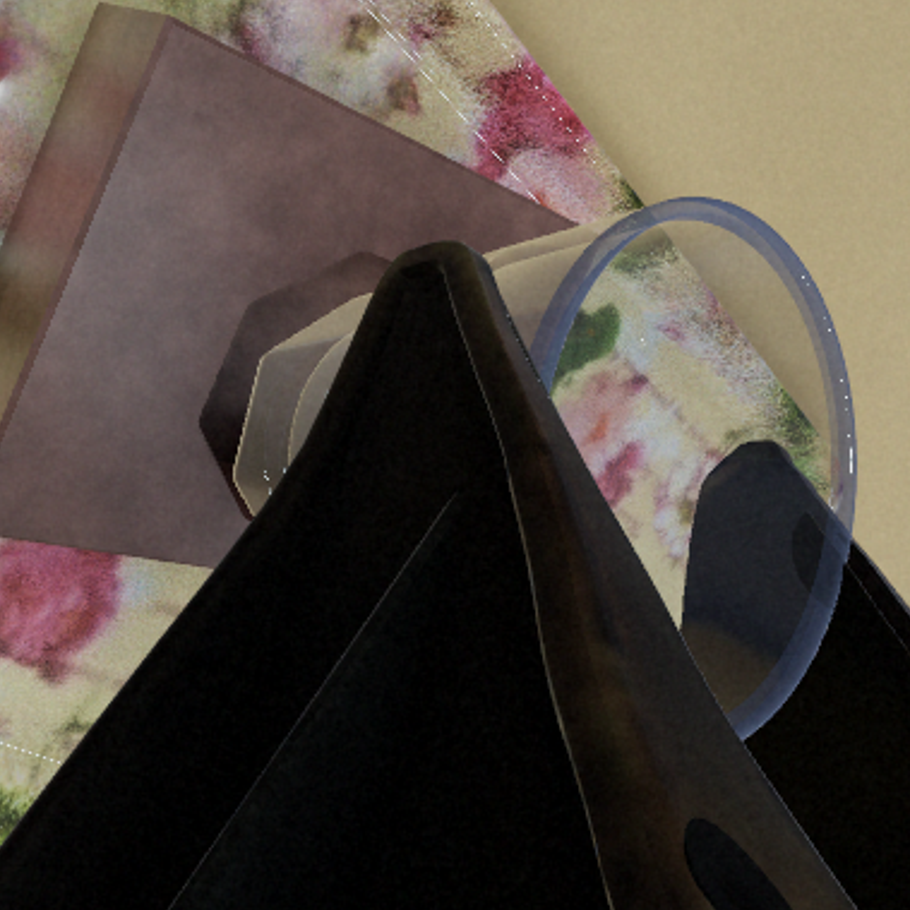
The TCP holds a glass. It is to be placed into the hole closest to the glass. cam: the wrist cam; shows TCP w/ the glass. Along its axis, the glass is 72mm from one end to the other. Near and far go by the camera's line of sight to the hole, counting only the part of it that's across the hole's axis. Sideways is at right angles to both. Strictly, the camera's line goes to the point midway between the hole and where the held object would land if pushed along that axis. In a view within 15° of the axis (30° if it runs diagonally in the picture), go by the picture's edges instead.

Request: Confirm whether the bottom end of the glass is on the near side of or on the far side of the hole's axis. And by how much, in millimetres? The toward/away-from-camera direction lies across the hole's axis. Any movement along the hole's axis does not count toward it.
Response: Near side, 3 mm

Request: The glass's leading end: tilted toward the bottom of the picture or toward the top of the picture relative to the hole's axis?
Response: Down

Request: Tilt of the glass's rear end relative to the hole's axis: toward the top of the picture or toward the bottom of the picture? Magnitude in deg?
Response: Up, 21 degrees

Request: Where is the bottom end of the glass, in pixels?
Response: [363, 446]

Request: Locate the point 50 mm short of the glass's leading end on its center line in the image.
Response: [582, 461]

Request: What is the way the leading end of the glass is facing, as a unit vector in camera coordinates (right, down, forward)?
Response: [-0.70, 0.03, 0.71]

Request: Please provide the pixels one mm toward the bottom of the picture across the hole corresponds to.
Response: 5.6

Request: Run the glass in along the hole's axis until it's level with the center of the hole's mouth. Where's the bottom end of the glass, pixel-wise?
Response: [328, 413]

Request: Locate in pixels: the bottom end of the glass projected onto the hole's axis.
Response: [392, 433]
